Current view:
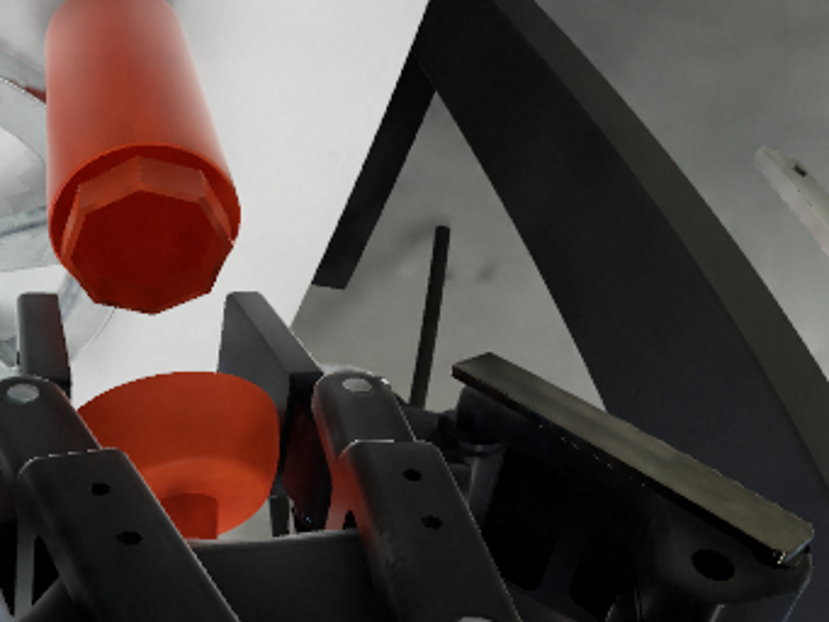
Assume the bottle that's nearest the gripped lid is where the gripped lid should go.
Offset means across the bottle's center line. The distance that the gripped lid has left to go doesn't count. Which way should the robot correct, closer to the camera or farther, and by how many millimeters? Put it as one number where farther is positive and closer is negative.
-12.6 mm
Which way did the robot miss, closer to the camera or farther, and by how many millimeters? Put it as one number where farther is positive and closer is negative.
+12.6 mm
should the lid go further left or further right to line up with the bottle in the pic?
further left
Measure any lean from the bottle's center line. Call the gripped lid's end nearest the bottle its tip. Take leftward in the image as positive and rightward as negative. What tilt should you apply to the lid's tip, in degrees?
-5°
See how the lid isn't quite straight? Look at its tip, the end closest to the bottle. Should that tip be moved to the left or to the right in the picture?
Right
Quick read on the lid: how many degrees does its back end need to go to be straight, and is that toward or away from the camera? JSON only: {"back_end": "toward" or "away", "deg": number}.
{"back_end": "toward", "deg": 7}
